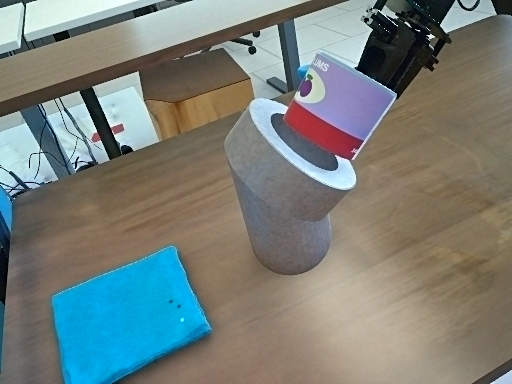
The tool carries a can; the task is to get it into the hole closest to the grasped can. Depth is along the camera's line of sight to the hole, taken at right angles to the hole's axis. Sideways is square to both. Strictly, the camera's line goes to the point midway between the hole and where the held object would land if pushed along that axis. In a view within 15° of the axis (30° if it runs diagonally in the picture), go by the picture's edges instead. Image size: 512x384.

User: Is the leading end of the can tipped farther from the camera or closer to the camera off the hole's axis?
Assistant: closer

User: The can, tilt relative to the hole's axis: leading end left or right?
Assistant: right
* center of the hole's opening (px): [305, 141]
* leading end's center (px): [318, 138]
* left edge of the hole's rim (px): [272, 114]
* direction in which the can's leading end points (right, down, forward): [-0.47, 0.82, 0.32]
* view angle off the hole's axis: 71°
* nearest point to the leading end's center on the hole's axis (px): [311, 133]
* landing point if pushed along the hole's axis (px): [311, 146]
